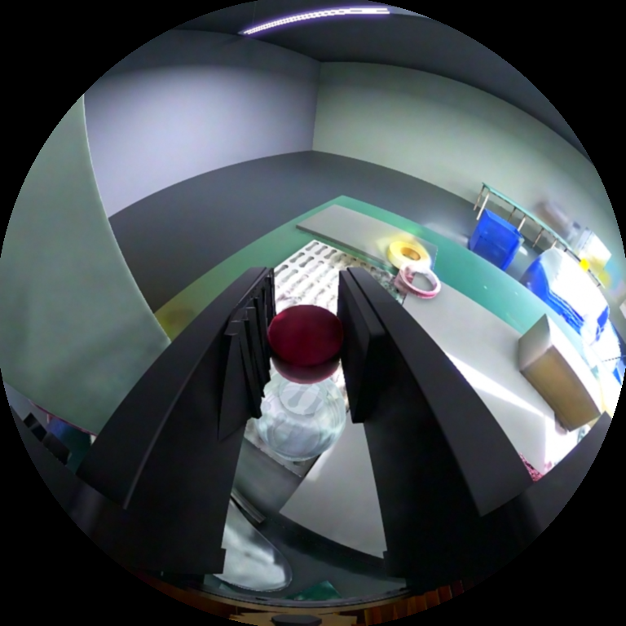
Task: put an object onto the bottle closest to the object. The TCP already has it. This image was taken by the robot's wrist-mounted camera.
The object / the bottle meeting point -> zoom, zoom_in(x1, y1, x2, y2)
zoom_in(230, 300, 390, 460)
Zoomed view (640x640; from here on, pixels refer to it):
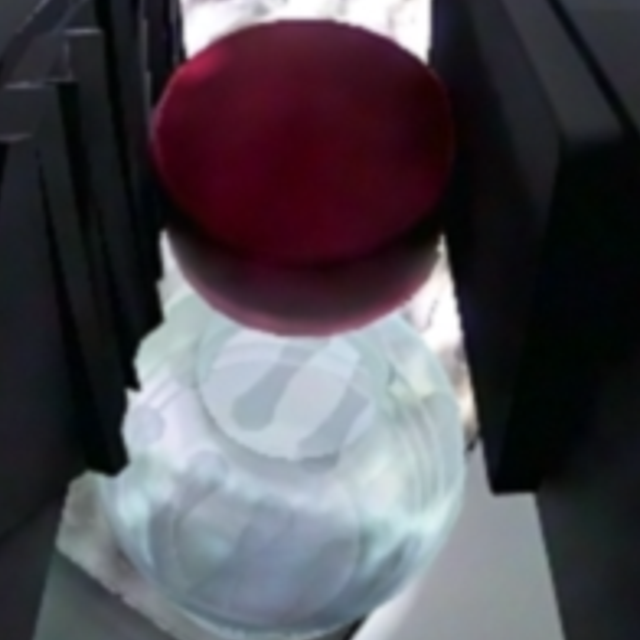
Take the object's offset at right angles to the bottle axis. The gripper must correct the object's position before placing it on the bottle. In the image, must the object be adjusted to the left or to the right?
To the right
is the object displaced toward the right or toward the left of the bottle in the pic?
toward the left
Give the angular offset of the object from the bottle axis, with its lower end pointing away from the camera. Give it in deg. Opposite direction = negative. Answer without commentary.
-1
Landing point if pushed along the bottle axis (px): (291, 323)
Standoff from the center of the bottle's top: 25.8 mm
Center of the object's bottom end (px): (304, 216)
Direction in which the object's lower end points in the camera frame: [-0.02, 0.67, 0.74]
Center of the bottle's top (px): (293, 367)
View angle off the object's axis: 31 degrees
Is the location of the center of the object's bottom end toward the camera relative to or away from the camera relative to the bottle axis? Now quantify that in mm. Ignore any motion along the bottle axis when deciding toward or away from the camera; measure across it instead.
Away, 5.5 mm
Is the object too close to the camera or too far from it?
Too far
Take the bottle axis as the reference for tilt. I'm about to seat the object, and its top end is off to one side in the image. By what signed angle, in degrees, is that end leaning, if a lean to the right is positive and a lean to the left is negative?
-4°
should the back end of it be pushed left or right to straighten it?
right
